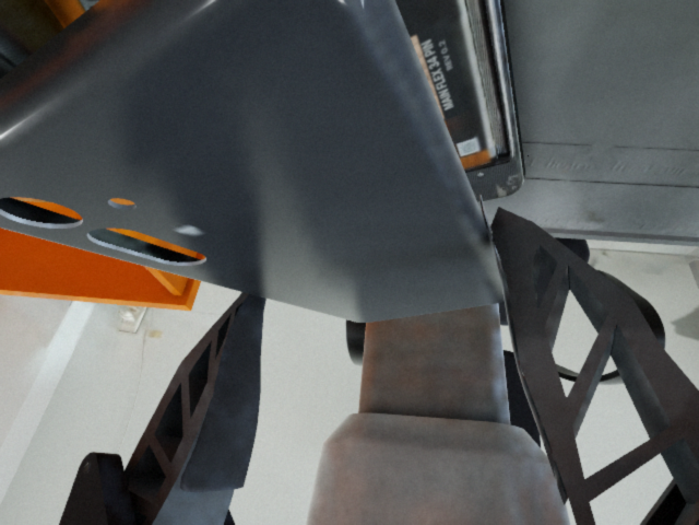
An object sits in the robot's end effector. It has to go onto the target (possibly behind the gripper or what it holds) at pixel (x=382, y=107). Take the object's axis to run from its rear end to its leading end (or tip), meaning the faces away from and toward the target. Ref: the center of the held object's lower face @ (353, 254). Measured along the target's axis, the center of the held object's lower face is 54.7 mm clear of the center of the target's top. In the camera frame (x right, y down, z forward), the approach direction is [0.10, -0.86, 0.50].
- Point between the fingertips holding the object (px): (354, 243)
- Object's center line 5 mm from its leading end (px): (354, 270)
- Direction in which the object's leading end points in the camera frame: [-0.07, -0.95, 0.31]
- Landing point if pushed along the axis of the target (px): (367, 129)
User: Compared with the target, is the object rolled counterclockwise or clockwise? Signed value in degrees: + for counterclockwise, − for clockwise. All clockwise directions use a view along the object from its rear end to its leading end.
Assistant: 0
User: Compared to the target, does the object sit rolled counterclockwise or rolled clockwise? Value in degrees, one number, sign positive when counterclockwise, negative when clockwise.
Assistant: 0
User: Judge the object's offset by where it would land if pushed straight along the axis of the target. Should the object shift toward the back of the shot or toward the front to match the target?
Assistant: Toward the front
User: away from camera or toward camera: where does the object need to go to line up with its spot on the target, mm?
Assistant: toward camera, 10 mm
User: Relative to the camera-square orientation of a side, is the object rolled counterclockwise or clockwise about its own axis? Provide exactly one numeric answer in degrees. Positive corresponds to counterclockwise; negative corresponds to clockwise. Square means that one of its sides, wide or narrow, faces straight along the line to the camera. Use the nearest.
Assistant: 25
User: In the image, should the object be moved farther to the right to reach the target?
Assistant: Yes
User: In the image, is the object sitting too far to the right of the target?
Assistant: No
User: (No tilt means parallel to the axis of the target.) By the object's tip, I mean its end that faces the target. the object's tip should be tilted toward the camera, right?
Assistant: no
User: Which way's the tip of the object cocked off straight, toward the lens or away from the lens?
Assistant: Toward
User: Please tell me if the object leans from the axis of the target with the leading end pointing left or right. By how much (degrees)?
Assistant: Left, 10 deg
